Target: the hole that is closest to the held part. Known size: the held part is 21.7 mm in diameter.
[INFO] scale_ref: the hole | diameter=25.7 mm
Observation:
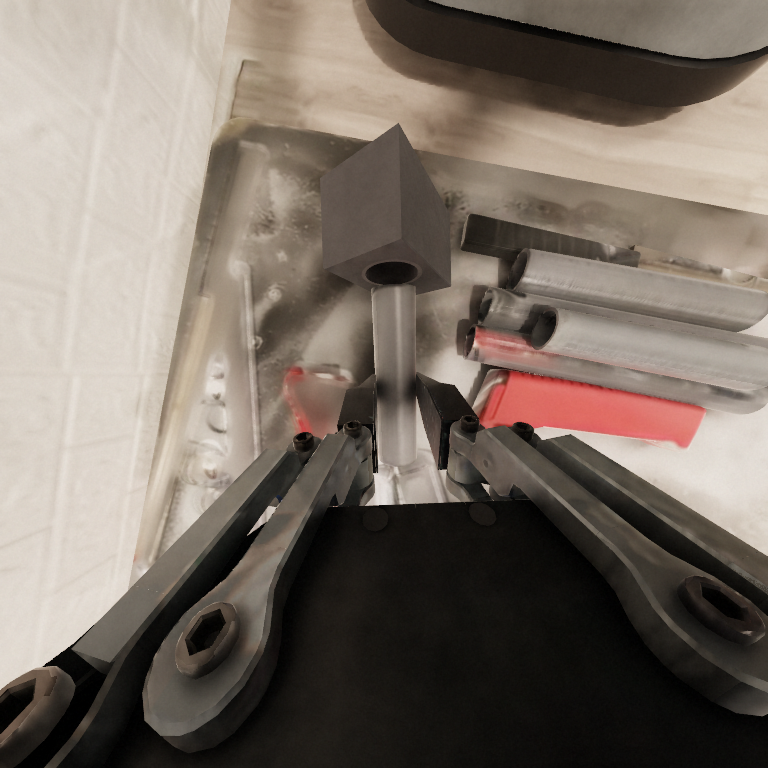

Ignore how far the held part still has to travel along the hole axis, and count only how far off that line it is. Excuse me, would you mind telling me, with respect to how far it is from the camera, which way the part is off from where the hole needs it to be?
Too far from the camera
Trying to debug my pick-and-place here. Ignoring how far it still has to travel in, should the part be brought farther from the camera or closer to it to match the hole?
Closer
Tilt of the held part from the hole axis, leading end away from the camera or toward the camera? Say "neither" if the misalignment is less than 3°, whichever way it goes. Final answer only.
Toward
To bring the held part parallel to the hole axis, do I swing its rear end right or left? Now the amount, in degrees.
0.0°
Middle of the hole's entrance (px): x=391, y=274
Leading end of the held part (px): x=393, y=288
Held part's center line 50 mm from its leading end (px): x=395, y=386
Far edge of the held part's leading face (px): x=393, y=292
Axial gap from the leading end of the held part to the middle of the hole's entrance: 6.1 mm
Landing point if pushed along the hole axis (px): x=393, y=276
